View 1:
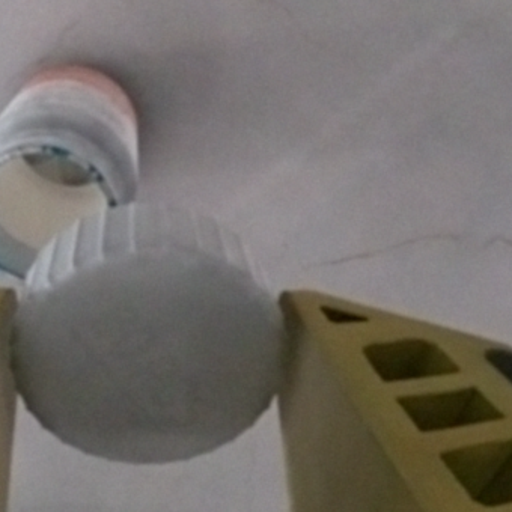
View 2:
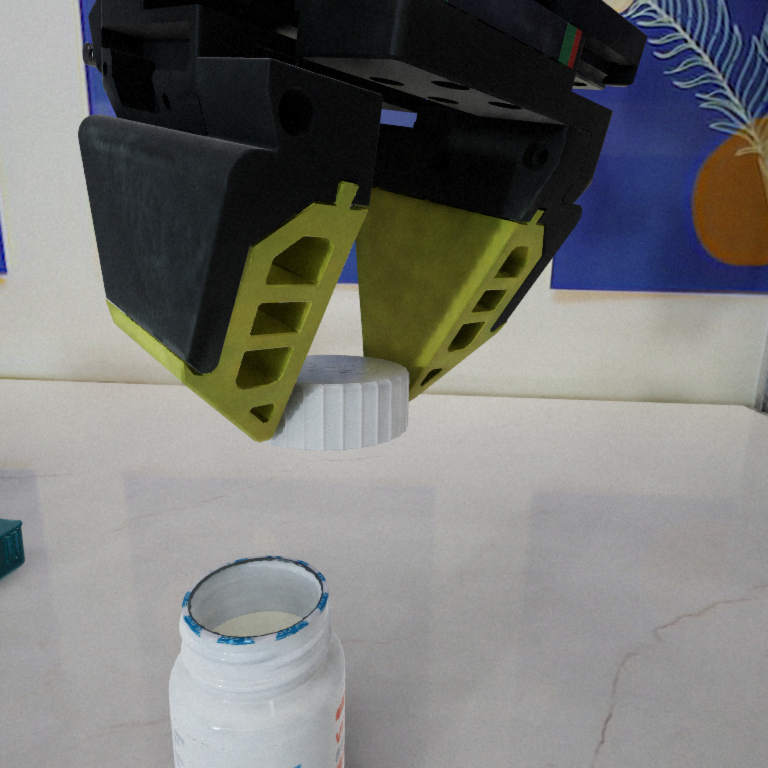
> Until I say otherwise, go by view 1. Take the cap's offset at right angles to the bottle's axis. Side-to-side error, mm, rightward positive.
23 mm
